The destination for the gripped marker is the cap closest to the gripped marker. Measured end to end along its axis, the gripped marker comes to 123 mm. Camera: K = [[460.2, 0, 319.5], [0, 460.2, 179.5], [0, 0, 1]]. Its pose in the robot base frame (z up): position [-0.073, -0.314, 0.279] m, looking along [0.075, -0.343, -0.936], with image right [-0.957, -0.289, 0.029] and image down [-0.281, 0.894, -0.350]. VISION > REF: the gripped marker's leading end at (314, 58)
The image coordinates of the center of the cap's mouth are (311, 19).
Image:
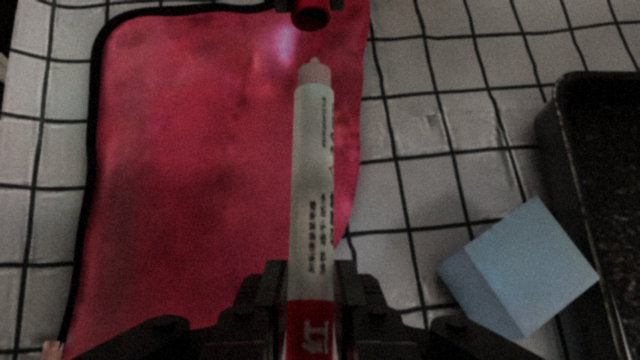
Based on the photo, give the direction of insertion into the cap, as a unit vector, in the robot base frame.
[0.36, -0.93, 0.00]

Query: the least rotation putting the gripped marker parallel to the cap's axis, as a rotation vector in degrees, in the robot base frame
[1, 1, 5]

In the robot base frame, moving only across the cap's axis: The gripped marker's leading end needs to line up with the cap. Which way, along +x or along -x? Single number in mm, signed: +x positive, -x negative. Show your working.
Move right ≈ -0.2 mm, along [-0.93, -0.36, 0.07]
Move farther from the camera ≈ 0.6 mm, along [-0.06, -0.03, -1.00]
x: -0.2 × -0.93 + 0.6 × -0.06 = 0.2 mm
Final answer: 0.2

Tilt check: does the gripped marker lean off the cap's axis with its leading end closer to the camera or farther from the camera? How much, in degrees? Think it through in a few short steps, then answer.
Leading end at (314, 58)
50 mm back along its center line: (312, 178)
If it were straight, that would be at (324, 177)
The difference has a component of 1.0 px farther from the camera
At about 0.98 px/mm, that's 1.0 / 0.98 = 1.0 mm
Its rear end leans asin(1.0 / 50) = 1° that way, so its leading end points closer to the camera
Final answer: Closer, 1°

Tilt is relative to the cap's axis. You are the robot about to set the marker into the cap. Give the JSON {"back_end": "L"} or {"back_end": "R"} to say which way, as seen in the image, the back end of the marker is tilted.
{"back_end": "L"}

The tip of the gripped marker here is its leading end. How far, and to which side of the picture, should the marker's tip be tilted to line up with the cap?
5° to the left

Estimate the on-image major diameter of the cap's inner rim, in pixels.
34 px

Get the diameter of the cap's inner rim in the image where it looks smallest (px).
23 px

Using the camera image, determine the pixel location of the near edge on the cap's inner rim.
(310, 7)

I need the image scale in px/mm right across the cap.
2.5

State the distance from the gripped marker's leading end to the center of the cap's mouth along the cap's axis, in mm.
19.0 mm

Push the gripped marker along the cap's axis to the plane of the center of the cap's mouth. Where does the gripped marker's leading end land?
(311, 18)

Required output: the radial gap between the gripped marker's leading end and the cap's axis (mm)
0.6 mm
